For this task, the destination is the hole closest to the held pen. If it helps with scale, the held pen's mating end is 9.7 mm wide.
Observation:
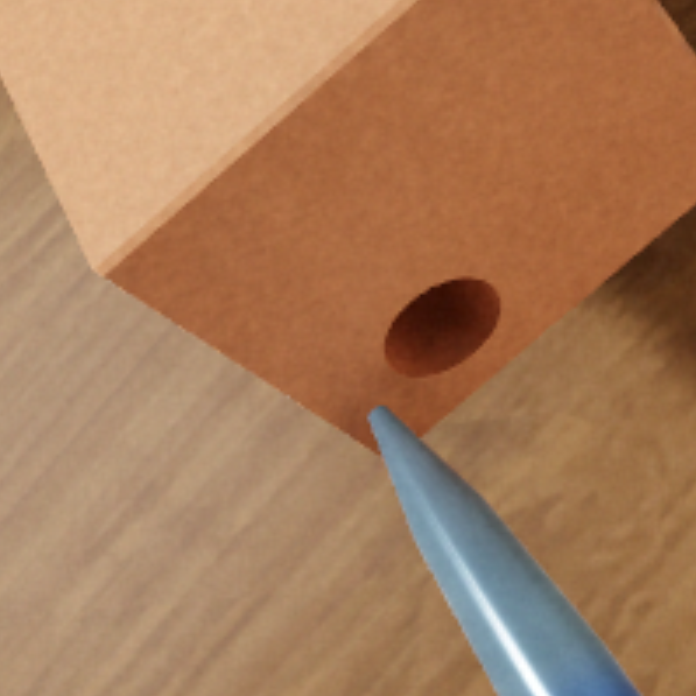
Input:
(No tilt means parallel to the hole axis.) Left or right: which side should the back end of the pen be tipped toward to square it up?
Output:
Left
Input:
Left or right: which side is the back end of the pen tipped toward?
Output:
Right
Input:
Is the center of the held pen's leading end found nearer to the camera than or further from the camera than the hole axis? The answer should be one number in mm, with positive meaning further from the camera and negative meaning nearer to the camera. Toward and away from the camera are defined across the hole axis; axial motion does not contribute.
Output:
2
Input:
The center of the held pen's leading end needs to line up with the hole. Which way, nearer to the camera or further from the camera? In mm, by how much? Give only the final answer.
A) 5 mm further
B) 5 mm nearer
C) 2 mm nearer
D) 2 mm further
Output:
C
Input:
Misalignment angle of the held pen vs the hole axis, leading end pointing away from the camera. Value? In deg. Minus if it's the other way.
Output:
-8
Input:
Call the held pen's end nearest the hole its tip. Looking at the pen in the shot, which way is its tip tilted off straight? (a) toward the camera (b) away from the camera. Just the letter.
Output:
a
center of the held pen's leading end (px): x=377, y=412
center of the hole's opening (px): x=443, y=328
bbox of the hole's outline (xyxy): [383, 277, 501, 377]
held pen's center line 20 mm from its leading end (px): x=493, y=586
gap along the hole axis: 3 mm
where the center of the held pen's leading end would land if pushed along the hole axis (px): x=365, y=392
